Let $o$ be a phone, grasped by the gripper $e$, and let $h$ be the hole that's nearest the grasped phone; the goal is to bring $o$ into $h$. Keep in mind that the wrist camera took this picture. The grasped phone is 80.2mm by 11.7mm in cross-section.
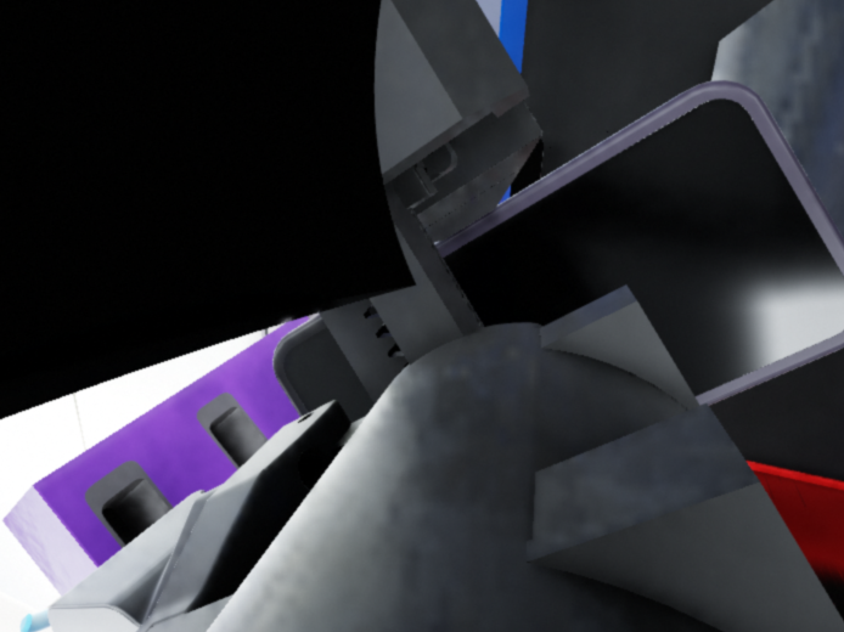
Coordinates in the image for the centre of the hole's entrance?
(291, 501)
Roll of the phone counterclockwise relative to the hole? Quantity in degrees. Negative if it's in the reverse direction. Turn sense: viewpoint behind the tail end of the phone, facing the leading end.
0
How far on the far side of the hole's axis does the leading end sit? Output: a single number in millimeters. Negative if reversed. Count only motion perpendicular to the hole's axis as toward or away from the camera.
-2.9
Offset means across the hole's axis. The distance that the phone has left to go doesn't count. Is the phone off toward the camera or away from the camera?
toward the camera
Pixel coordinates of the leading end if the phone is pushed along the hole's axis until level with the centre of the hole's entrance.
(272, 480)
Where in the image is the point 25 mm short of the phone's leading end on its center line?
(382, 414)
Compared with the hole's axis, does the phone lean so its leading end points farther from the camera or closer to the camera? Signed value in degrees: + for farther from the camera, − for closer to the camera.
-15
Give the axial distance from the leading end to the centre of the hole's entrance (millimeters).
33.6
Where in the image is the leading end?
(324, 444)
